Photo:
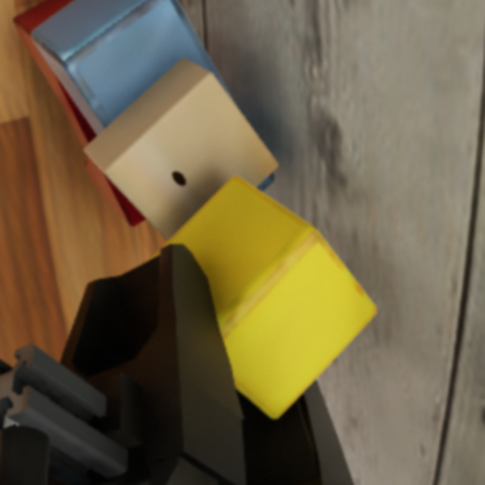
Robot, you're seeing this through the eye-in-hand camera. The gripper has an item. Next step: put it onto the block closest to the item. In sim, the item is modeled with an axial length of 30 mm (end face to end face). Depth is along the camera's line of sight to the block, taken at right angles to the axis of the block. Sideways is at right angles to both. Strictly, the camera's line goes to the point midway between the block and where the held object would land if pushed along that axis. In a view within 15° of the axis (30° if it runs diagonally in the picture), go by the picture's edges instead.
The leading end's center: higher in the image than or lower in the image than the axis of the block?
Lower
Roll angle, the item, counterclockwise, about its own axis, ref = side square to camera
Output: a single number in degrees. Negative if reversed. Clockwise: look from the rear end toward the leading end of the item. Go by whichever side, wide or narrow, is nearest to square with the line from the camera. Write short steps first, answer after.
Across its leading end, its midline runs from [167, 314] to [267, 213]
Square to the camera, that would run from [170, 316] to [265, 210]
So it's rolled about 4° clockwise
Answer: -4
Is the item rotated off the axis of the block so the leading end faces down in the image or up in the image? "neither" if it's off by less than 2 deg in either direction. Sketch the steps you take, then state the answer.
Leading end at [217, 263]
20 mm back along its center line: [269, 309]
If it were straight, that would be at [268, 311]
The difference has a component of 2.8 px up in the image
At about 5.32 px/mm, that's 2.8 / 5.32 = 0.5 mm
Its rear end leans asin(0.5 / 20) = 1° that way, so its leading end points down in the image
Answer: neither
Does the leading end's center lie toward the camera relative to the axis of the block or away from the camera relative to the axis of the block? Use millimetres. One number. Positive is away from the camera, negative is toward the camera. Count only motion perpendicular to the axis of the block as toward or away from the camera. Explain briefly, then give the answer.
Leading end at [217, 263], block at [197, 169]
Gap along the axis ≈ 10.5 mm
Pushed straight on, it lands at [194, 241]
Its miss has a component of 45.7 px away from the camera
Scale that way ≈ 3.77 px/mm
Offset = 45.7 / 3.77 = 12.1 mm
Answer: 12.1
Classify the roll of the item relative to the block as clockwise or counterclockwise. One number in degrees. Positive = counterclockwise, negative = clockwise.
1
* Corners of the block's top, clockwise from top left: [102, 172], [212, 70], [282, 166], [184, 259]
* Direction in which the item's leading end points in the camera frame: [-0.53, -0.33, 0.78]
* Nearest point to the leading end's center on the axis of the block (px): [221, 188]
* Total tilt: 2 deg
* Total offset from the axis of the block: 16.9 mm
